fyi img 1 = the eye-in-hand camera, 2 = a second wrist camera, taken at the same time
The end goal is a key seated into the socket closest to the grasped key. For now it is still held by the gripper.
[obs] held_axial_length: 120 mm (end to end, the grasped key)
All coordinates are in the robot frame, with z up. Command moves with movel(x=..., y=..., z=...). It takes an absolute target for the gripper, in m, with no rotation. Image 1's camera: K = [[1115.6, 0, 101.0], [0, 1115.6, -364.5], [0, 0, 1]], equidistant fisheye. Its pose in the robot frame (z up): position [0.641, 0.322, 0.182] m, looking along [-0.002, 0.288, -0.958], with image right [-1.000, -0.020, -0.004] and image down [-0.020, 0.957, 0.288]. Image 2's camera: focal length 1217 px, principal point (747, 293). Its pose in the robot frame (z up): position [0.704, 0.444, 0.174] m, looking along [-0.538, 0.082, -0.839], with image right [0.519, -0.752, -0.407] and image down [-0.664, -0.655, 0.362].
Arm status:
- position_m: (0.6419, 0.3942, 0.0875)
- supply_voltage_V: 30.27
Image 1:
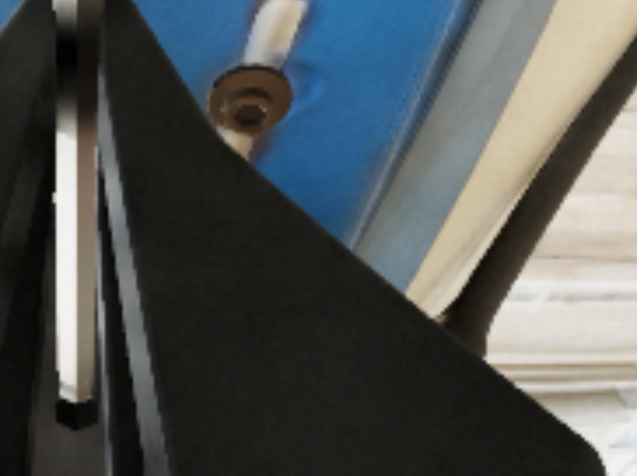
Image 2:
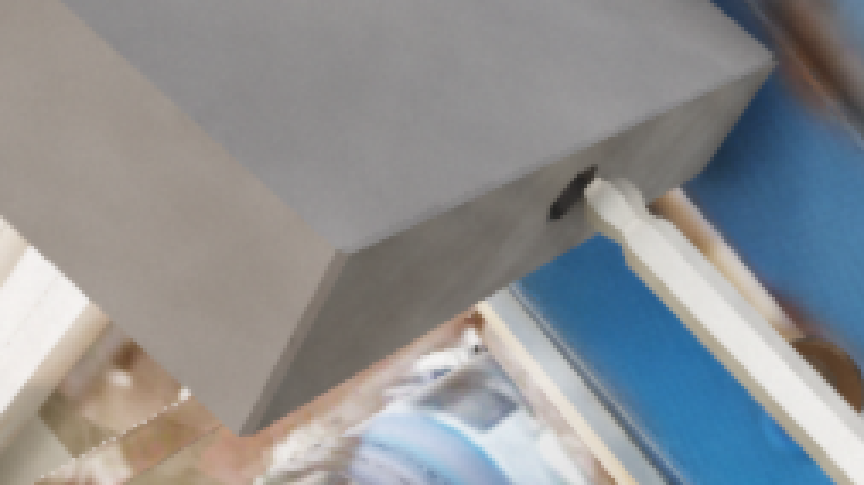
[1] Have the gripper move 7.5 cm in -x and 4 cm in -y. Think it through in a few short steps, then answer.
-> Now at (0.6419, 0.3942, 0.0875)
Move by (-0.0750, -0.0400, 0.0000)
x: 0.6419 - 0.0750 = 0.5669
y: 0.3942 - 0.0400 = 0.3542
z: 0.0875 + 0.0000 = 0.0875
So: movel(x=0.5669, y=0.3542, z=0.0875)

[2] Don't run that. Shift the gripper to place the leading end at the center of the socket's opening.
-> movel(x=0.6419, y=0.3947, z=0.0909)
